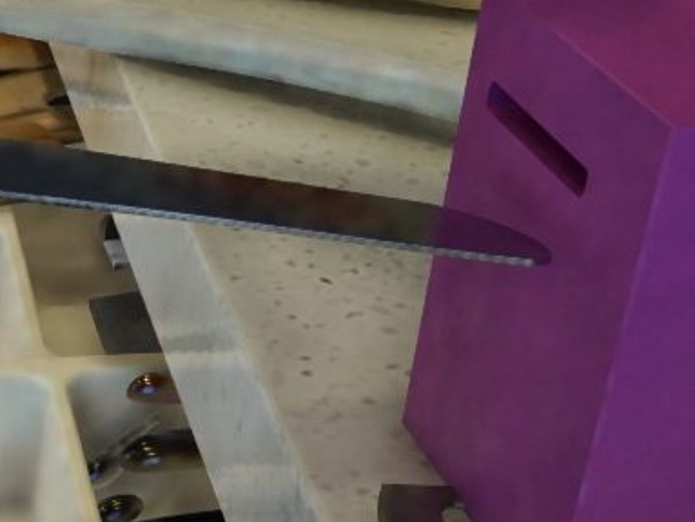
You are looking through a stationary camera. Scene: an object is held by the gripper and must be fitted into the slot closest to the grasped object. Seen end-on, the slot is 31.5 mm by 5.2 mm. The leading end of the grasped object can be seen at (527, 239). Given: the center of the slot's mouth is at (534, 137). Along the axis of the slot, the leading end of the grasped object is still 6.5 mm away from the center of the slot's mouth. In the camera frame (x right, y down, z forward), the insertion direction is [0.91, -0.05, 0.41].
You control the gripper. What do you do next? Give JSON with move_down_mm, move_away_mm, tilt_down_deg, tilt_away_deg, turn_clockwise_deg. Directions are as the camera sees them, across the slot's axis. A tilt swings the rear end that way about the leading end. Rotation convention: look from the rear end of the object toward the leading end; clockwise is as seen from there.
{"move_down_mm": -14.9, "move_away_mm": 7.8, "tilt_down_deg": 9, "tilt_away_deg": 11, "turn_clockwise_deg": 11}
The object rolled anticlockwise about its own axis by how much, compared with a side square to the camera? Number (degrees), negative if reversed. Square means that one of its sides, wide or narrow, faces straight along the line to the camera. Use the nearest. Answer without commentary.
-13
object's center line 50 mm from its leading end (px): (226, 198)
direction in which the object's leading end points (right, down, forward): [0.81, 0.13, 0.57]
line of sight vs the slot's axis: 60 degrees
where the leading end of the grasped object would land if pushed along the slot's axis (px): (566, 237)
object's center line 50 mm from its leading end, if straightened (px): (193, 263)
